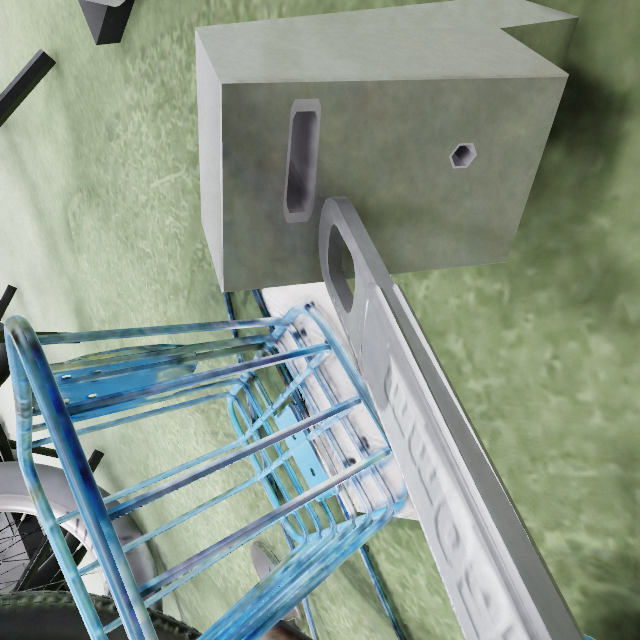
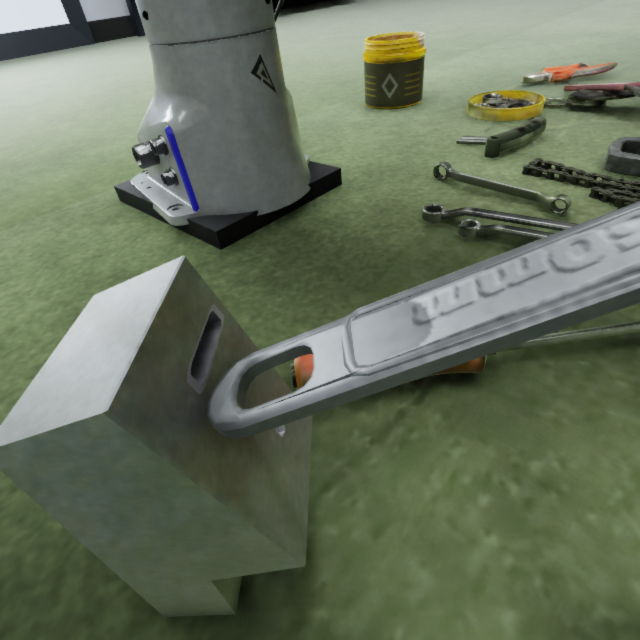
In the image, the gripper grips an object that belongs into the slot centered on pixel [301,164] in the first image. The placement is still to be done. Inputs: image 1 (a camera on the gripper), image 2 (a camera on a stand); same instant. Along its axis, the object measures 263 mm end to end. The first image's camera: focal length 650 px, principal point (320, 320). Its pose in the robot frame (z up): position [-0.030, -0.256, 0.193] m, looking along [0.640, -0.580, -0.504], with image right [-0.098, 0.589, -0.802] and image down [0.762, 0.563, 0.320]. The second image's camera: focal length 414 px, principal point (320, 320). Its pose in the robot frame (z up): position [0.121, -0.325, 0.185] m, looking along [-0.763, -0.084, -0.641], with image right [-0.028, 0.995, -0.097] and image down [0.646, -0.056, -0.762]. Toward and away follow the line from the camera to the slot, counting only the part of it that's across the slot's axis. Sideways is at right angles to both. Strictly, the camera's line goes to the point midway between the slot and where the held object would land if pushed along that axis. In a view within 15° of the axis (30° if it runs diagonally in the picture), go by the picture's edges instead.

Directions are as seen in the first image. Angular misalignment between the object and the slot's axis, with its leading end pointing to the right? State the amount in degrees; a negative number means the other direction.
2

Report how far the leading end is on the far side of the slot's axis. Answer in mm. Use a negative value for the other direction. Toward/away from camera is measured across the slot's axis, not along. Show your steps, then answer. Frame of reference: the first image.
The first image: leading end at (326, 222), slot at (301, 164)
The second image: leading end at (212, 405), slot at (207, 345)
Let g be the gap along the axis, d the offset away from the first image's camera, and s the offset to the right in the first image
s ≈ -1.5 mm
In the first image it looks 15.1 mm out along the axis: 0.52 g + 0.85 d + 0.01 s = 15.1
In the second image it looks -4.1 mm out along the axis: 0.84 g - 0.22 d + 0.49 s = -4.1
Solving: g = 0.6 mm, d = 17.4 mm
Answer: 17.4

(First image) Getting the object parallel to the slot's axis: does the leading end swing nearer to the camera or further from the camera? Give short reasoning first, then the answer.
Leading end at (326, 222)
50 mm back along its center line: (389, 358)
If it were straight, that would be at (401, 360)
The difference has a component of 6.5 px nearer to the camera
At about 3.36 px/mm, that's 6.5 / 3.36 = 1.9 mm
Its tail end leans asin(1.9 / 50) = 2° that way, so its leading end points further from the camera
Answer: Nearer
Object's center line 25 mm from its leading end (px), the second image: (295, 375)
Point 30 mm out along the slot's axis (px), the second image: (304, 310)
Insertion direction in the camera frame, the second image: [-0.90, 0.31, 0.30]
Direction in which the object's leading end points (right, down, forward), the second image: [-0.88, 0.36, 0.31]
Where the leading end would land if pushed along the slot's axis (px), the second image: (210, 406)
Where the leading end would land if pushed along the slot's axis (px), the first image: (325, 221)

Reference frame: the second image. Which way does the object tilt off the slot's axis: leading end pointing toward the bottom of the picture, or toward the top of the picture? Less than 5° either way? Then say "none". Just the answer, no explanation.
none

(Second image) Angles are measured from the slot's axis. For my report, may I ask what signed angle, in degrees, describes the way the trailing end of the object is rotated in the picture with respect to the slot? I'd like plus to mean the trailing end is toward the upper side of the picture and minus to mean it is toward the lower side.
+3°

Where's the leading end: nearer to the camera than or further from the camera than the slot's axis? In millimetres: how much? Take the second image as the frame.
7.4 mm nearer
